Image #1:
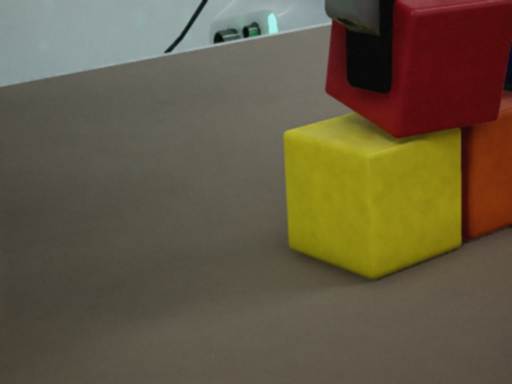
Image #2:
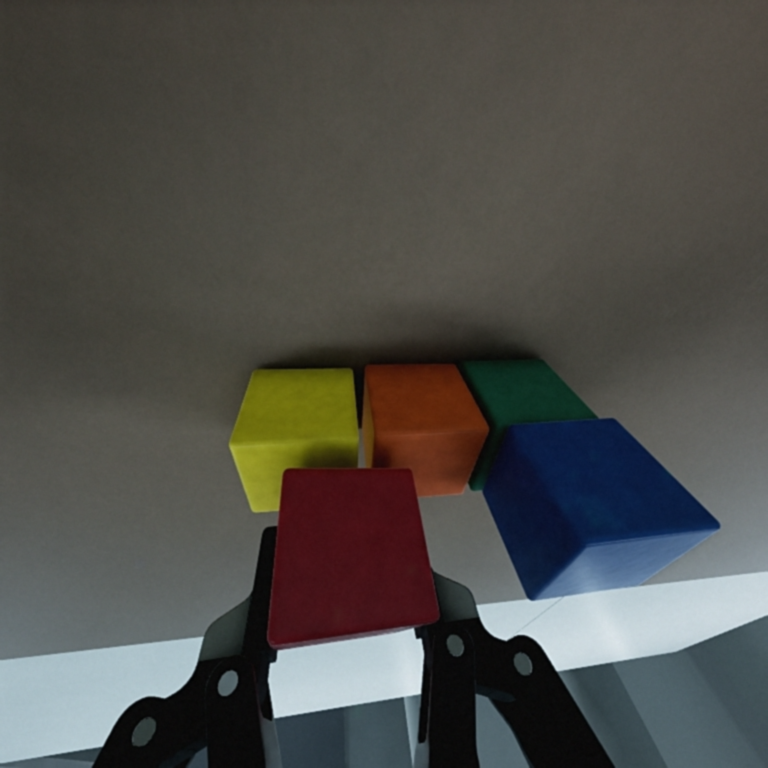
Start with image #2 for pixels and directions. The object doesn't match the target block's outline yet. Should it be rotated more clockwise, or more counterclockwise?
It should be rotated more counterclockwise.
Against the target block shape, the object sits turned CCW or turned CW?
CW
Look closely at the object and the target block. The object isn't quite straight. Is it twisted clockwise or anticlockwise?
clockwise
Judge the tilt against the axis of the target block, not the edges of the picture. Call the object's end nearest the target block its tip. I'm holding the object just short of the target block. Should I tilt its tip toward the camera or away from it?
Away from the camera.
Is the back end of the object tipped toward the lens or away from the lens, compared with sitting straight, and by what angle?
Away from the lens, 11°
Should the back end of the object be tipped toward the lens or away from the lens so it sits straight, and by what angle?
Toward the lens, 11°
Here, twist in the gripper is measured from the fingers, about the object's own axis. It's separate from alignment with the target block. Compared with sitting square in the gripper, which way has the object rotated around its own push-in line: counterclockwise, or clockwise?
It has rotated clockwise, by 10 degrees.
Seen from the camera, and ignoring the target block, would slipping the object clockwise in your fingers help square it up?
No
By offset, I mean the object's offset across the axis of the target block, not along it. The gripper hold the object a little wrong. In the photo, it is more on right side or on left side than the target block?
Right side
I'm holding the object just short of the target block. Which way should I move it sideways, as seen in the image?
Left.
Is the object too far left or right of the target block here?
right
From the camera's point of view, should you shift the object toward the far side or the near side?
The near side
